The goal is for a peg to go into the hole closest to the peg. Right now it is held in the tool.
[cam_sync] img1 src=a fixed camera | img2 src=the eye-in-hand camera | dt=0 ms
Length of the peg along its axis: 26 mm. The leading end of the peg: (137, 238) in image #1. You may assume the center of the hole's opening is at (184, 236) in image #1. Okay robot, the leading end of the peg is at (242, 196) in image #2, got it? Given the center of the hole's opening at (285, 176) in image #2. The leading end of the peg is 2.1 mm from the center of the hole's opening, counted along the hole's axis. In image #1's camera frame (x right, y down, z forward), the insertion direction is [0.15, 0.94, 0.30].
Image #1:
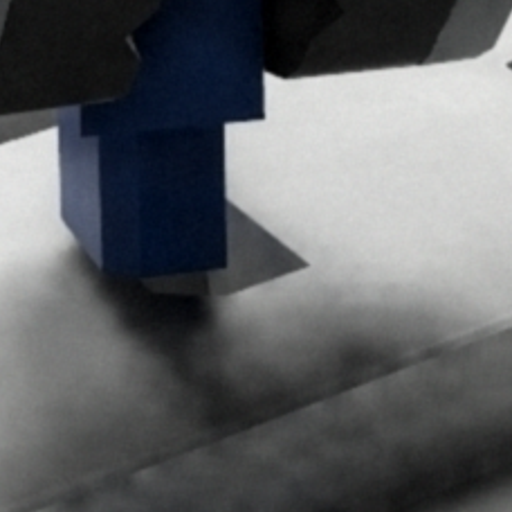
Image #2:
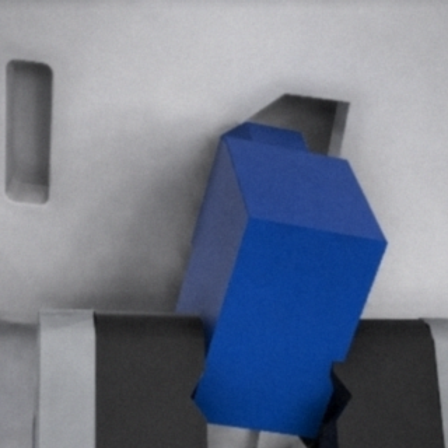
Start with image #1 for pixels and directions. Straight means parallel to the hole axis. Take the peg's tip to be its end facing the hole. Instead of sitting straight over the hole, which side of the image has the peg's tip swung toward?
Left

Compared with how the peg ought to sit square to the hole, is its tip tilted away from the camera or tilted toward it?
Toward it

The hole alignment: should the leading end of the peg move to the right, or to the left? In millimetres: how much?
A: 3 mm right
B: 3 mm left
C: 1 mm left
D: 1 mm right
A

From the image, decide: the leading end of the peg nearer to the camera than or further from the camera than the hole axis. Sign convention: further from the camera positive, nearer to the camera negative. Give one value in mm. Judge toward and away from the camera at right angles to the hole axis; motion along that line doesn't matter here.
-3
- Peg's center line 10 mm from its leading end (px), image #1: (133, 96)
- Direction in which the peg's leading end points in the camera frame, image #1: [0.03, 0.99, 0.14]
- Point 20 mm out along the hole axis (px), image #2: (281, 288)
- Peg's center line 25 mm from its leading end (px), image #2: (281, 326)
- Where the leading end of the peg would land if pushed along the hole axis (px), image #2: (243, 186)
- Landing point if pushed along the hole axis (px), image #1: (141, 265)

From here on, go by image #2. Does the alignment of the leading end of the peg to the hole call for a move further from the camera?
No

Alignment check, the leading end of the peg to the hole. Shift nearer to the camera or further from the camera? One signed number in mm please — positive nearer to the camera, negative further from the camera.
1

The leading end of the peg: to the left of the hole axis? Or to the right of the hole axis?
Left
